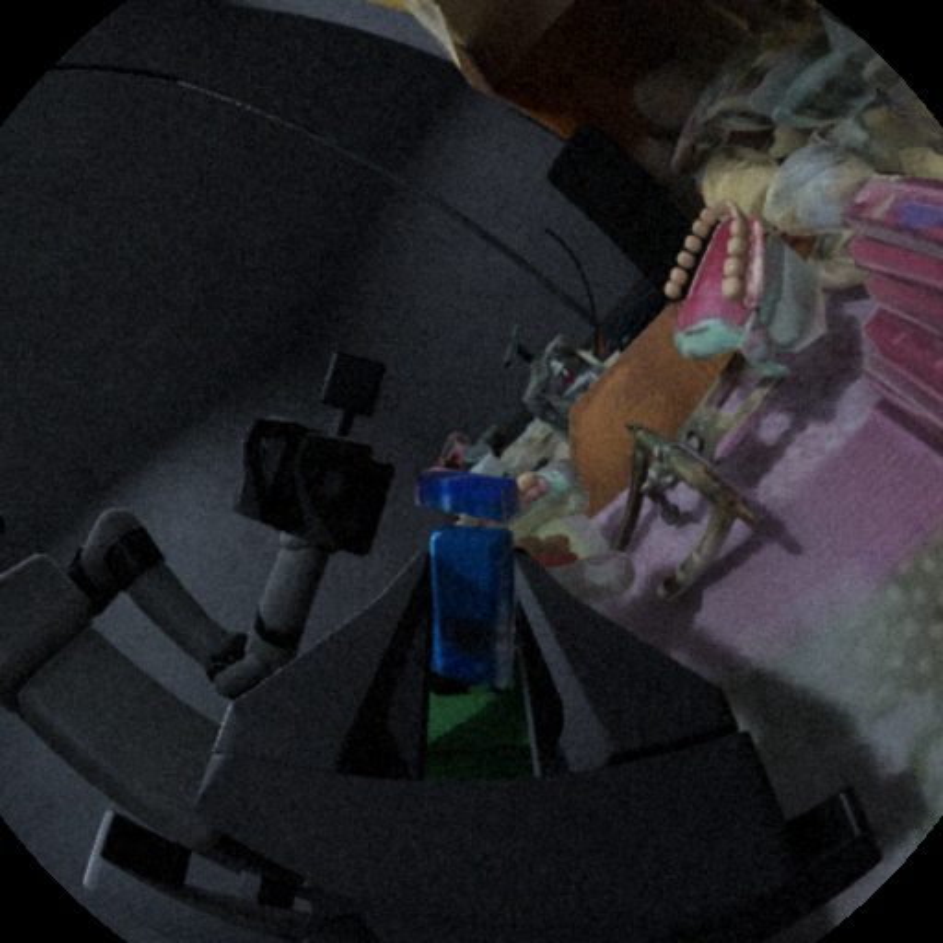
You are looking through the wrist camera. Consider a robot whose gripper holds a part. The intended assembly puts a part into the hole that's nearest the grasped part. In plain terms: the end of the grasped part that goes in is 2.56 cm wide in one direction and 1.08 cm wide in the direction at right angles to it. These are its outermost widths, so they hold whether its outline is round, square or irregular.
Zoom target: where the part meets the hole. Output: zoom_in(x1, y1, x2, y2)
zoom_in(250, 450, 600, 800)
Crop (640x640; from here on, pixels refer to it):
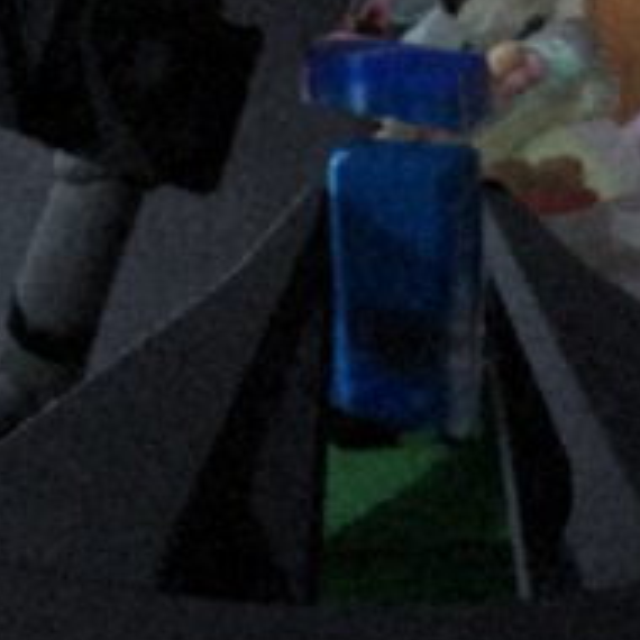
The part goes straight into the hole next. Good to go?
No. Roll the part 27 degrees counterclockwise, as seen from its tail end. Then push it straight in.
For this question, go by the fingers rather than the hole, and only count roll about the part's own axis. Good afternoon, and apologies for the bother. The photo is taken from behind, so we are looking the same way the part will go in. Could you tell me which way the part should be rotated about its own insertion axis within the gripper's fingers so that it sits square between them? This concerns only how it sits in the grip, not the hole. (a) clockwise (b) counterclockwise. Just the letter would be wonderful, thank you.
b
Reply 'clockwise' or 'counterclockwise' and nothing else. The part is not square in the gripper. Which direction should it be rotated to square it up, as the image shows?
counterclockwise
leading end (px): (406, 413)
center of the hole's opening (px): (404, 422)
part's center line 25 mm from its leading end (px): (410, 303)
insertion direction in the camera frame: [-0.04, 0.96, 0.27]
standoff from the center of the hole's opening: 2.2 mm
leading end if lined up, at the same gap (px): (405, 413)
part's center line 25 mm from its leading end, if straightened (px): (412, 305)
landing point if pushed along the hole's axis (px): (405, 422)
